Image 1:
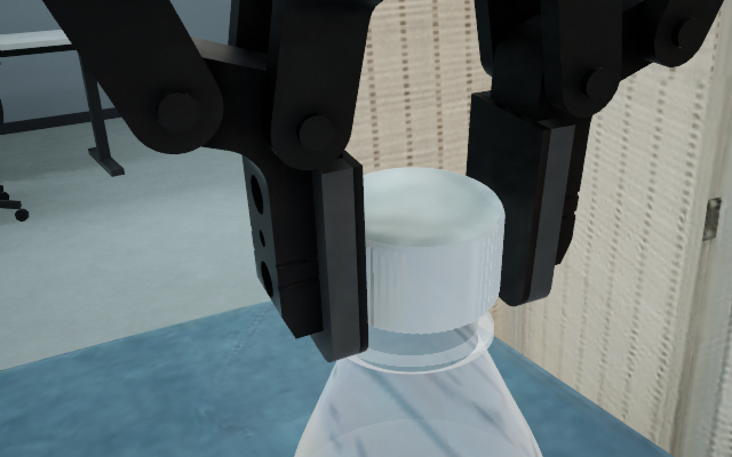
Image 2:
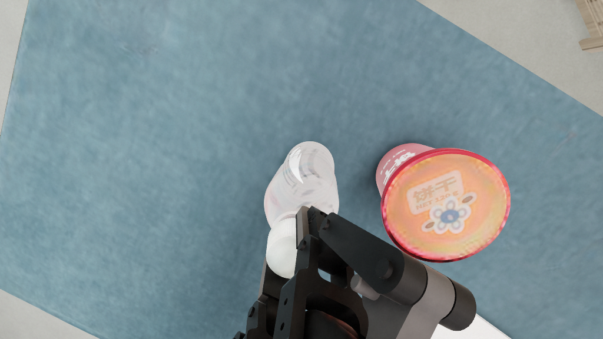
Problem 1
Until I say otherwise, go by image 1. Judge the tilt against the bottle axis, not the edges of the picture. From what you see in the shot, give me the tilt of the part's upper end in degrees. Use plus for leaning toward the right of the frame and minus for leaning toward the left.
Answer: 2°

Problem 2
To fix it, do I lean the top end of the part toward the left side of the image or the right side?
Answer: Left side

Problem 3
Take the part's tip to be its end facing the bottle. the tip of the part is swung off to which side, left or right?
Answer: left

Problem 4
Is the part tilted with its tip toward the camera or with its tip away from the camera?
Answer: It's tilted 9° with its tip away from the camera.

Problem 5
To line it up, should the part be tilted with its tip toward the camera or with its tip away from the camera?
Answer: Tilt it 9° with its tip toward the camera.

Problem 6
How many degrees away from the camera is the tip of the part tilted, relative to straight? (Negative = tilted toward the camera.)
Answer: 9°
